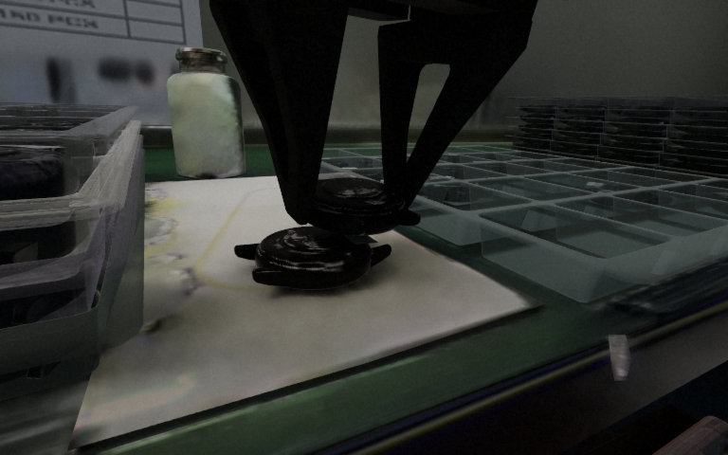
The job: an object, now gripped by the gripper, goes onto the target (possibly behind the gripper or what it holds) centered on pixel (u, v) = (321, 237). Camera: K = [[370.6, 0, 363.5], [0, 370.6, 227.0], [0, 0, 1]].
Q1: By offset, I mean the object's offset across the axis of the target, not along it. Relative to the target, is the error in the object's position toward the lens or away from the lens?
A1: Away from the lens
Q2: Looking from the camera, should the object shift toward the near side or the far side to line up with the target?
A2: Near side
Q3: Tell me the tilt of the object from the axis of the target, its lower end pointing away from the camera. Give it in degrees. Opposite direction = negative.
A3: 6
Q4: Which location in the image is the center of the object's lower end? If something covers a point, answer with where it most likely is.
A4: (349, 215)
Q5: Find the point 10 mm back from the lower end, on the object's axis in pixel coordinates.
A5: (352, 192)
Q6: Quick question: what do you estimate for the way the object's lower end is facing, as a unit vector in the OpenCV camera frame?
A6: [-0.11, 0.91, 0.40]
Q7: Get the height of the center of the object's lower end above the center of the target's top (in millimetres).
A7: 6.3 mm
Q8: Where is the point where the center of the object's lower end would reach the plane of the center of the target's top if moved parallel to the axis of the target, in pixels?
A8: (349, 229)
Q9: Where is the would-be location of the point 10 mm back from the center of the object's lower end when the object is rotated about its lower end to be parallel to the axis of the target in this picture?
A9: (350, 191)
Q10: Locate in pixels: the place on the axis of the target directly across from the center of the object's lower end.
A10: (321, 222)
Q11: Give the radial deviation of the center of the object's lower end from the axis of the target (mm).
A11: 15.6 mm
